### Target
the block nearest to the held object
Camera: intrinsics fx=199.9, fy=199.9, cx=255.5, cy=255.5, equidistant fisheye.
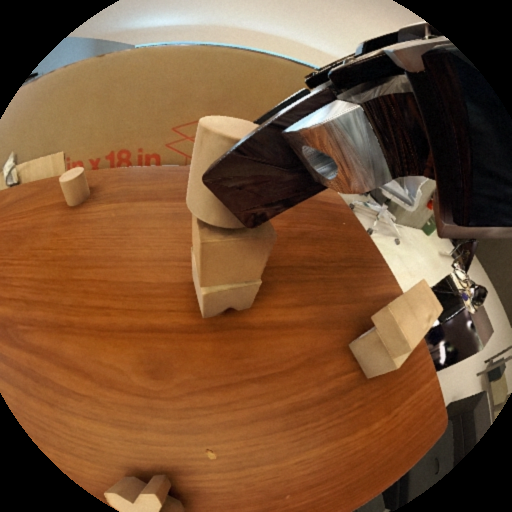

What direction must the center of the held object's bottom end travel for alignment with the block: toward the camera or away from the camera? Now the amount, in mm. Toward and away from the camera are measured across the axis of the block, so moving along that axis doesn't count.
0.0 mm
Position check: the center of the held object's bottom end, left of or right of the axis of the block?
left
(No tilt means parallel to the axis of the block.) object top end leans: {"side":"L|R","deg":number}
{"side":"R","deg":6}
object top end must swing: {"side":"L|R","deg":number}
{"side":"L","deg":6}
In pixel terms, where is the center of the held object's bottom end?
(223, 203)
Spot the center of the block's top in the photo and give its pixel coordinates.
(232, 212)
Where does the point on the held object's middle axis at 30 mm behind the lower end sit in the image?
(246, 128)
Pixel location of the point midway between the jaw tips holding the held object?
(237, 176)
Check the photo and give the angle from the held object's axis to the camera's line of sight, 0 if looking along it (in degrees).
55°
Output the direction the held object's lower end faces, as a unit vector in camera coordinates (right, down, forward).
[-0.31, 0.63, 0.71]
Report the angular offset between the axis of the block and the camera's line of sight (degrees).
53°
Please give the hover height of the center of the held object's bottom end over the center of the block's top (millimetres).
3.7 mm
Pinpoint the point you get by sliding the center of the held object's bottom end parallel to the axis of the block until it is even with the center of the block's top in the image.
(222, 211)
